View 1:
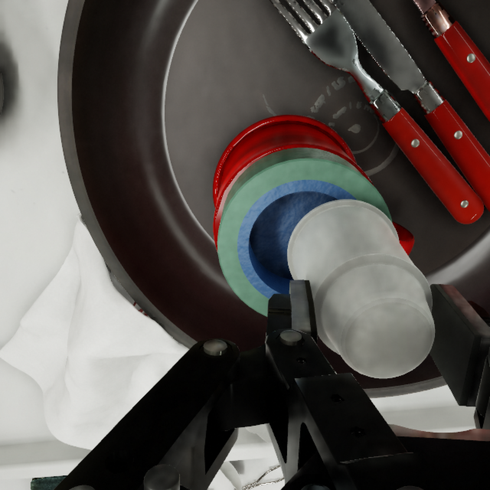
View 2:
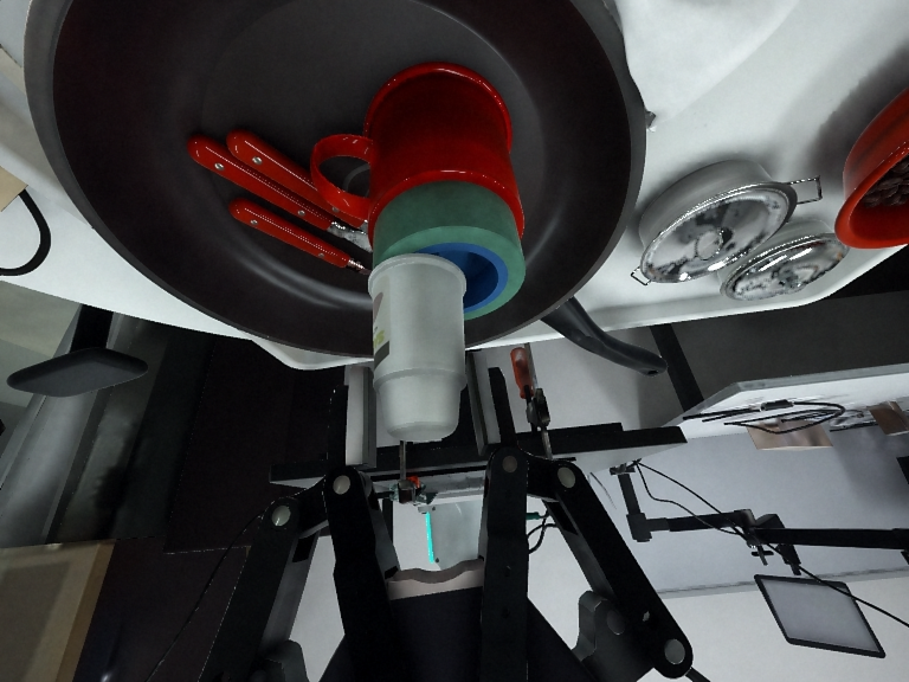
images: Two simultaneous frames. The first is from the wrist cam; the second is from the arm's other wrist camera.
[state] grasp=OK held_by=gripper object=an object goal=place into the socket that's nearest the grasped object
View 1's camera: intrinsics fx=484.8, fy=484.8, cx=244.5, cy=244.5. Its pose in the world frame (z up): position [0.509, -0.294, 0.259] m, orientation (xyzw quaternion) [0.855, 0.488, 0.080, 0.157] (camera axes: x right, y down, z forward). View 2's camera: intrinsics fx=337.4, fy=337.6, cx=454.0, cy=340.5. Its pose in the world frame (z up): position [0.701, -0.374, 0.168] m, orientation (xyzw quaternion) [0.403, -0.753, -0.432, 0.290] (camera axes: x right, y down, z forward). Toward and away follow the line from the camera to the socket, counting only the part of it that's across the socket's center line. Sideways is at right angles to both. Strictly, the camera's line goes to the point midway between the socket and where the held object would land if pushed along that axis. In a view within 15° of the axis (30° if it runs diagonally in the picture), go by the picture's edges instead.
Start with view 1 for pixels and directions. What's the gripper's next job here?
Shift the object 13.6 mm to the left and 7.9 mm toward the viewer. Then push it straight in.
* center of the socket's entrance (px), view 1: [305, 246]
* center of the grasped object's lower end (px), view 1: [342, 252]
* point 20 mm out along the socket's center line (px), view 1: [310, 264]
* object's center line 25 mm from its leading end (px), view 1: [354, 276]
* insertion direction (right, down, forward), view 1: [0.02, -0.35, 0.94]
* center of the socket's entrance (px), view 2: [449, 284]
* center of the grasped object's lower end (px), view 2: [417, 286]
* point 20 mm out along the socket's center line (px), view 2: [453, 319]
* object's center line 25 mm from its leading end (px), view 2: [419, 331]
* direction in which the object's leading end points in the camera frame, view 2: [-0.07, -0.89, 0.46]
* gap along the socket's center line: 1.1 mm
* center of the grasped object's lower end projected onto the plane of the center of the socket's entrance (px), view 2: [417, 284]
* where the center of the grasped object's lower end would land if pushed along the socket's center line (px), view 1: [342, 251]
